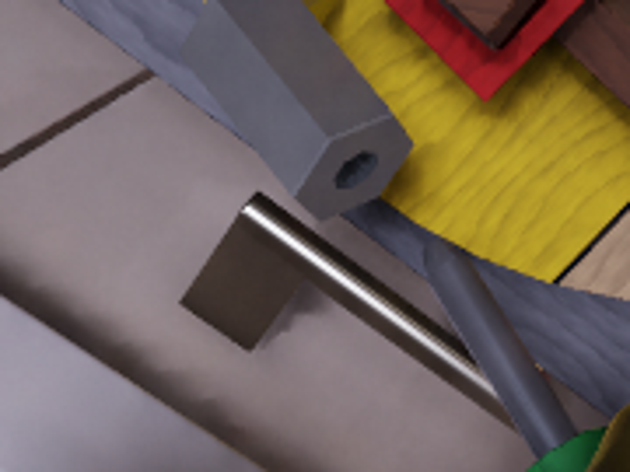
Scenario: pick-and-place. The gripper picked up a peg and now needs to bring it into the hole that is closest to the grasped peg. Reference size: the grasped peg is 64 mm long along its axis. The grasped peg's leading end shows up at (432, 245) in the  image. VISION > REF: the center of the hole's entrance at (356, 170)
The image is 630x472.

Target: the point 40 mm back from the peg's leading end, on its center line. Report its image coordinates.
(569, 464)

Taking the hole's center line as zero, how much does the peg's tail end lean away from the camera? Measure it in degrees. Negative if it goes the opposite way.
-1

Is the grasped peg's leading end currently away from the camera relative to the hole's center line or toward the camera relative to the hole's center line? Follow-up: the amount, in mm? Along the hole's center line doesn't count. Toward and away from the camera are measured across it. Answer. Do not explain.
0 mm

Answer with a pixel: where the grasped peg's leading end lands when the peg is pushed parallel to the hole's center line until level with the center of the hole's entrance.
(366, 164)

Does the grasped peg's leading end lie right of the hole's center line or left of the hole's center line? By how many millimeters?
Right, 2 mm

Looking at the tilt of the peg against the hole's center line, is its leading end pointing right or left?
Right

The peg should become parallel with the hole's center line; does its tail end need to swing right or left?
Right
